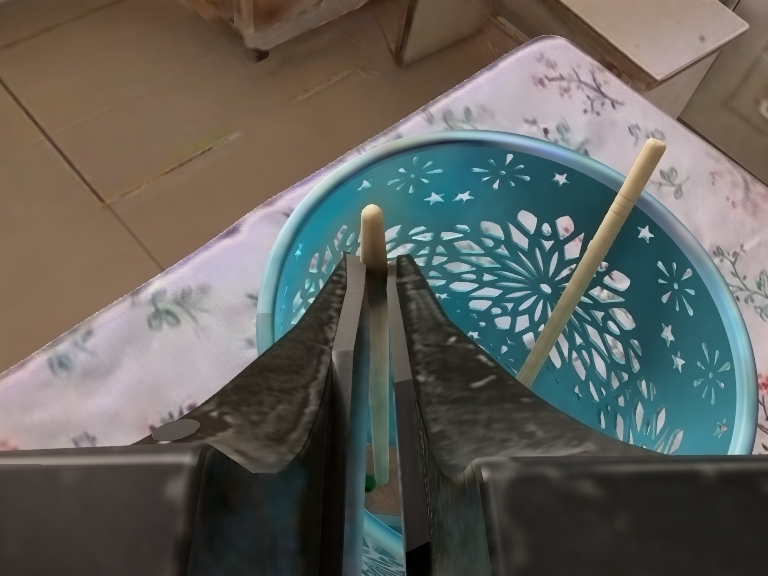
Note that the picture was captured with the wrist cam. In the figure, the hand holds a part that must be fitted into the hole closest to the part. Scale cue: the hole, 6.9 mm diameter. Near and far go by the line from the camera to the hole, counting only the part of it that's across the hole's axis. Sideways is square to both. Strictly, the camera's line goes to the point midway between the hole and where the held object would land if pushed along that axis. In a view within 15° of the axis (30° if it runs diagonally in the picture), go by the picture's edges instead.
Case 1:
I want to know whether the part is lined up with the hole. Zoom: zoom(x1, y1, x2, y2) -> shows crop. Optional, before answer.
zoom(350, 420, 450, 520)
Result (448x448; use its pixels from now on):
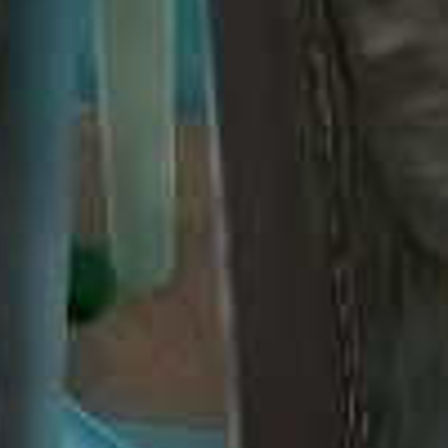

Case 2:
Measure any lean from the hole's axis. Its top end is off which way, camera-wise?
Toward the camera.

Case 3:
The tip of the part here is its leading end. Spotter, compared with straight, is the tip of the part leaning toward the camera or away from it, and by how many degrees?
Away from the camera, 4.9°

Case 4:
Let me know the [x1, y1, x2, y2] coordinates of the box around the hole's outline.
[39, 247, 114, 322]

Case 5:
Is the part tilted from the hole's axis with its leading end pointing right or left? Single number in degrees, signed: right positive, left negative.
6.1

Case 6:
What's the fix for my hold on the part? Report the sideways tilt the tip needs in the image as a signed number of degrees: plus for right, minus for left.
-6.1°

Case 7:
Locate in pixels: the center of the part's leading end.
(143, 262)

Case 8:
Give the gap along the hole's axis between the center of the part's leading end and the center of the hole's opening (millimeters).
5.7 mm

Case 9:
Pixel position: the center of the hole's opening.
(76, 284)

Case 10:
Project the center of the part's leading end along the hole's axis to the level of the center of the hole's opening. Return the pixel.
(135, 279)

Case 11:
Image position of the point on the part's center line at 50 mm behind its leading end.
(137, 106)

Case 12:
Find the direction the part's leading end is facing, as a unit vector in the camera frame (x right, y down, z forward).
[0.01, 0.47, 0.88]

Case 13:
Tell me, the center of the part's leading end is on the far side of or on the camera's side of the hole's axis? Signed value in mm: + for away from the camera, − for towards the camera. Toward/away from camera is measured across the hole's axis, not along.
2.7

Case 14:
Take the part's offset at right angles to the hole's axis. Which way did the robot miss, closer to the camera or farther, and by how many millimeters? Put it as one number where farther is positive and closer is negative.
+2.7 mm
